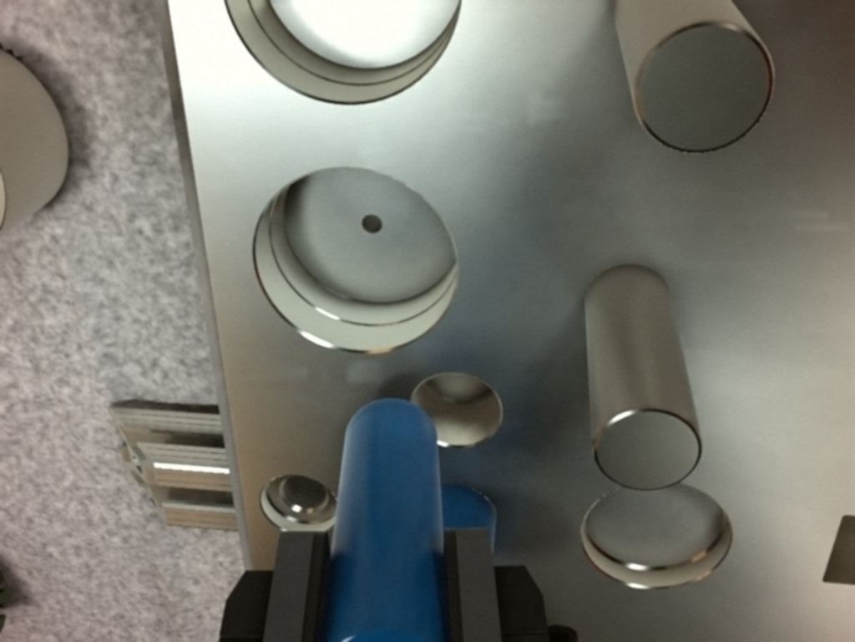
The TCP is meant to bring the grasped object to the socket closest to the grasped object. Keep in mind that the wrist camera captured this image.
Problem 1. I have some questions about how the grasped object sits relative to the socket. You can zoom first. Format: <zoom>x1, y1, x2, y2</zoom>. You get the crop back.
<zoom>220, 262, 600, 642</zoom>
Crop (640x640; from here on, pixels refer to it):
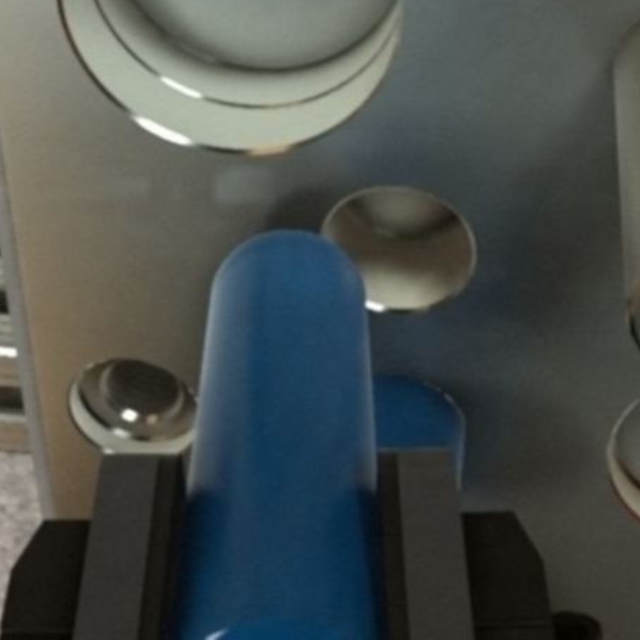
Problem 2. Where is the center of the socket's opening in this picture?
(396, 251)
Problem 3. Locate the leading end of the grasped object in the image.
(289, 295)
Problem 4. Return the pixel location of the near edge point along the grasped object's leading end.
(301, 227)
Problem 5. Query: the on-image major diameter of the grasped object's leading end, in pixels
154
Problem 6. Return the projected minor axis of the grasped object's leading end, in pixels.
133
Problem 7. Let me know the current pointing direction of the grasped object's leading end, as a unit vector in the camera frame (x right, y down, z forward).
[-0.02, -0.39, 0.92]
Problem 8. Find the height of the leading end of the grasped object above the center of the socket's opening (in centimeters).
1.05
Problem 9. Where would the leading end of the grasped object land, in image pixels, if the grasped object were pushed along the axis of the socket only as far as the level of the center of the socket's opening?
(302, 242)
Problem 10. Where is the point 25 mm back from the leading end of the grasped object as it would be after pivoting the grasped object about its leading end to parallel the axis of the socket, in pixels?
(249, 446)
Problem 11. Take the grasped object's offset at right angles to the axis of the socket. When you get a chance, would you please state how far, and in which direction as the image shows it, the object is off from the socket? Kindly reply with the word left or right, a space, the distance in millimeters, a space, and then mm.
left 11.5 mm
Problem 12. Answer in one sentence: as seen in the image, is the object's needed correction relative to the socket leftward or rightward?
Its needed correction is rightward.
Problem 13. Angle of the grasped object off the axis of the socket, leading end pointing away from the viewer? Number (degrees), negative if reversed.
10
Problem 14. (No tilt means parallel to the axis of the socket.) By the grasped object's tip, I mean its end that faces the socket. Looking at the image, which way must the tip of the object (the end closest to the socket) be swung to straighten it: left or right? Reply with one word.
right
